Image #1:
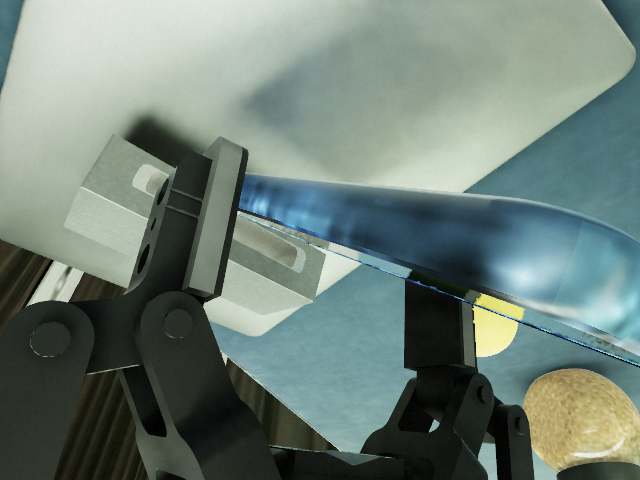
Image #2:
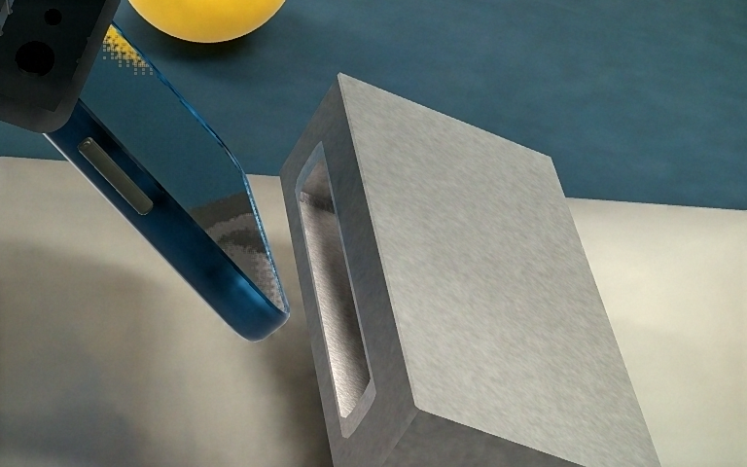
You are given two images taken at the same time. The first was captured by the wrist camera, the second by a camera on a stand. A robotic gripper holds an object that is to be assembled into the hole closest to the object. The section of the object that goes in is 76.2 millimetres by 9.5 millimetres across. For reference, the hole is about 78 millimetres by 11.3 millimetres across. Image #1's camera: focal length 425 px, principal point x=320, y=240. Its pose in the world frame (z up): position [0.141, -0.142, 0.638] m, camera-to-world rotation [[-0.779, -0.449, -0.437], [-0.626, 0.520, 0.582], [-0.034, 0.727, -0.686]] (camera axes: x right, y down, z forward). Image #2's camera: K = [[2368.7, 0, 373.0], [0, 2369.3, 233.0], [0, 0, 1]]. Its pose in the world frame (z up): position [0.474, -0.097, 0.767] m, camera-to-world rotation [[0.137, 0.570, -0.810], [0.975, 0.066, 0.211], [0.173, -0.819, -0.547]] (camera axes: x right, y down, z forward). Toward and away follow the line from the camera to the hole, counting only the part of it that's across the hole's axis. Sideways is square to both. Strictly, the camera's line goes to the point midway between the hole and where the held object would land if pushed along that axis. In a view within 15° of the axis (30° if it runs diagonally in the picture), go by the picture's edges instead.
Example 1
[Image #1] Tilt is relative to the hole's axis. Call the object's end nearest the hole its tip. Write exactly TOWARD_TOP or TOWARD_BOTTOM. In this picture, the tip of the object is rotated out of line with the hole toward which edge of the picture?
TOWARD_TOP
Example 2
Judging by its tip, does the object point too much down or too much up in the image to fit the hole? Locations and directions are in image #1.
up
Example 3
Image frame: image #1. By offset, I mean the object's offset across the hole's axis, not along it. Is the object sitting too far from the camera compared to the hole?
Yes
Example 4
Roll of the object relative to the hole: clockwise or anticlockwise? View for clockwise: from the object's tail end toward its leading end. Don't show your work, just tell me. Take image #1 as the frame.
Anticlockwise
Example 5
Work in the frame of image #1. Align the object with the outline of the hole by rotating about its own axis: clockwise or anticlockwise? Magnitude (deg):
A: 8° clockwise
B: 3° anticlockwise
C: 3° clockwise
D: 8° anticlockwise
A
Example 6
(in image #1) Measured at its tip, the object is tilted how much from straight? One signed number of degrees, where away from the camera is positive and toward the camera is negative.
+20°
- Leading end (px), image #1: x=252, y=210
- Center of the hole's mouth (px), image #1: x=228, y=222
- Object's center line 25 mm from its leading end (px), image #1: x=274, y=216
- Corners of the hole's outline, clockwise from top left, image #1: x=154, y=169, x=298, y=248, x=292, y=268, x=143, y=189
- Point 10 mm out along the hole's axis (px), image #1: x=238, y=215
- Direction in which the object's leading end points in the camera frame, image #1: [-0.49, -0.17, 0.86]
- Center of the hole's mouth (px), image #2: x=331, y=281
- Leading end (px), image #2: x=253, y=256
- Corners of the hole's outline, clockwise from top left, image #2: x=322, y=154, x=371, y=381, x=342, y=424, x=297, y=194
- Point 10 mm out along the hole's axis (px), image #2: x=288, y=265
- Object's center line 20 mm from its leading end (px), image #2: x=191, y=190
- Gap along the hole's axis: 15.9 mm
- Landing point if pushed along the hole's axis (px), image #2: x=323, y=281
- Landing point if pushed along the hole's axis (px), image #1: x=237, y=220
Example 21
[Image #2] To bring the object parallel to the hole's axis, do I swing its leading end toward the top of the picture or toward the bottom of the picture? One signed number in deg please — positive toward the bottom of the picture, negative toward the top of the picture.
-24
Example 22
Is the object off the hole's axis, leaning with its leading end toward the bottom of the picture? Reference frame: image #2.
Yes
